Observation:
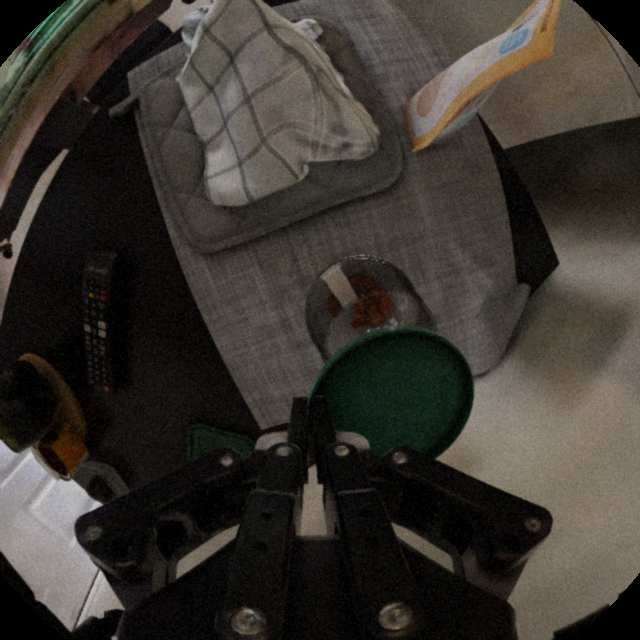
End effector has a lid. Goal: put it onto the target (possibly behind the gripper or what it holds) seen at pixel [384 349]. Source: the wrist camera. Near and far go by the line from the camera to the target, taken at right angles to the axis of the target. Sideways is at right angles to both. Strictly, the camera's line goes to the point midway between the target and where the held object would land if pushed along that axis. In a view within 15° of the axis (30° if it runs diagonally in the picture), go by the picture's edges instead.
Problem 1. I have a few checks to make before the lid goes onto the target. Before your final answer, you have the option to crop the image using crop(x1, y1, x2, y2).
crop(240, 220, 550, 530)
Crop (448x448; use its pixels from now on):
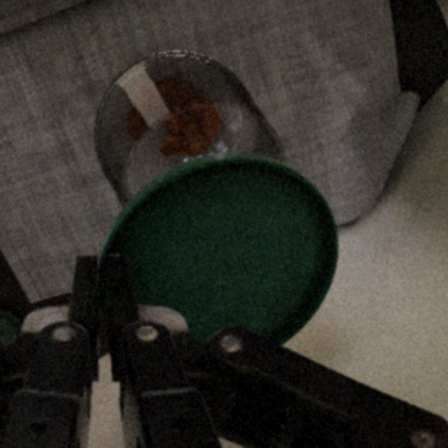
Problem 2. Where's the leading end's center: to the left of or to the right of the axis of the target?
Left
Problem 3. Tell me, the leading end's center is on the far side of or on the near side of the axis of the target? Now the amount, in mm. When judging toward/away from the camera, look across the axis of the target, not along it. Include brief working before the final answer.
Leading end at x=222, y=269, target at x=208, y=187
Gap along the axis ≈ 28.8 mm
Pushed straight on, it lands at x=204, y=230
Its miss has a component of 35.4 px to the far side
Scale that way ≈ 2.09 px/mm
Offset = 35.4 / 2.09 = 16.9 mm
Answer: Far side, 16.9 mm
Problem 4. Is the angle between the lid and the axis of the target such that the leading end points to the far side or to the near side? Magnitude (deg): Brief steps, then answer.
Leading end at x=222, y=269
10 mm back along its center line: x=230, y=285
If it were straight, that would be at x=229, y=286
The difference has a component of 1.5 px to the near side
At about 2.14 px/mm, that's 1.5 / 2.14 = 0.7 mm
Its rear end leans asin(0.7 / 10) = 4° that way, so its leading end points to the far side
Answer: Far side, 4°
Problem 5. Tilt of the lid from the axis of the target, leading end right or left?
Left
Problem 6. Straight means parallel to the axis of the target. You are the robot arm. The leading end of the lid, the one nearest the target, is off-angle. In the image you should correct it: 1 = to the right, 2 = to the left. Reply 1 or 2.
1
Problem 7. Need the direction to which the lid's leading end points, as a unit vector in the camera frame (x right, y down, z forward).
[-0.03, -0.24, 0.97]
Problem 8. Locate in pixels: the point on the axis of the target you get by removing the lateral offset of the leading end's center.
x=229, y=222
